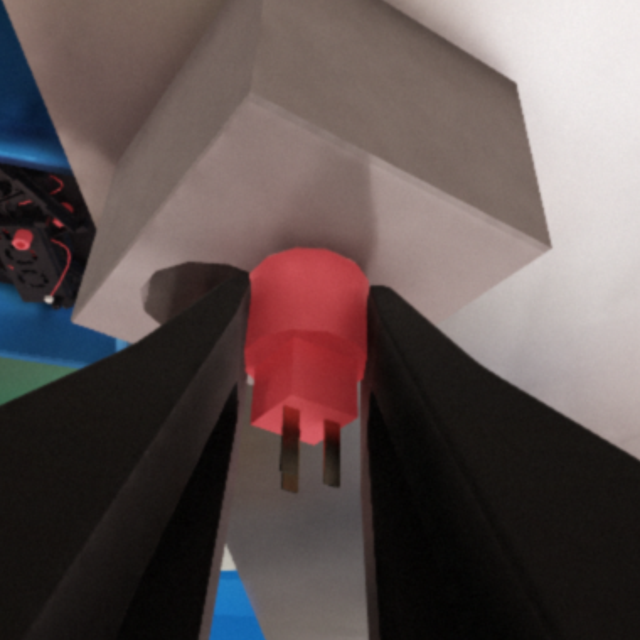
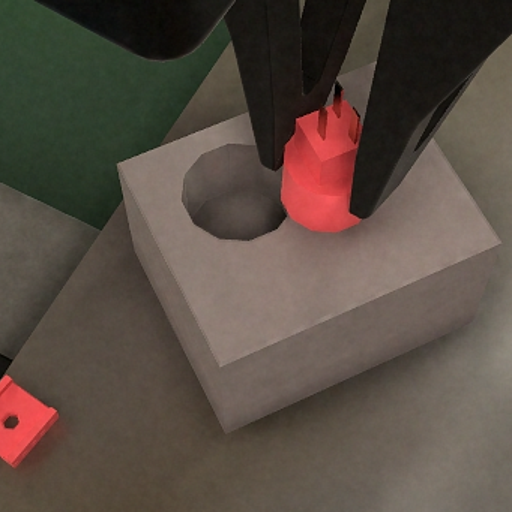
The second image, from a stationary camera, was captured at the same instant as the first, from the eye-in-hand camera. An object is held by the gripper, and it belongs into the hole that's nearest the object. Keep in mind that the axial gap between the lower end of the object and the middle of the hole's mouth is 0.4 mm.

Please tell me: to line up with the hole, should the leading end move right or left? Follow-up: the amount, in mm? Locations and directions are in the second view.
left, 16.6 mm

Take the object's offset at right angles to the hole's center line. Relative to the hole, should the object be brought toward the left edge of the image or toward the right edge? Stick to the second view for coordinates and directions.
It should be brought toward the left edge.

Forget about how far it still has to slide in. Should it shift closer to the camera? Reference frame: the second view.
No

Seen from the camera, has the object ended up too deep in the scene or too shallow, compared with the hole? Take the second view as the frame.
Too shallow

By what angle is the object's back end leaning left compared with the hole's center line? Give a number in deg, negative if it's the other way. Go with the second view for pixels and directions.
-1
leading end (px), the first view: (308, 281)
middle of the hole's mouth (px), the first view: (211, 305)
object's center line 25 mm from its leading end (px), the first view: (302, 448)
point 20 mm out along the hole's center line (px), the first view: (192, 429)
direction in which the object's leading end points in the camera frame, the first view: [0.03, -0.74, 0.67]
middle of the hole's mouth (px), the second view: (238, 191)
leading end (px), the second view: (326, 195)
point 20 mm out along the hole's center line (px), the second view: (236, 130)
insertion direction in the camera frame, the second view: [0.00, 0.44, 0.90]
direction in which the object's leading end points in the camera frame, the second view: [-0.02, 0.45, 0.90]
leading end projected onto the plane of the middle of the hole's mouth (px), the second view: (326, 196)
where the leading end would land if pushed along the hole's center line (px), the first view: (308, 279)
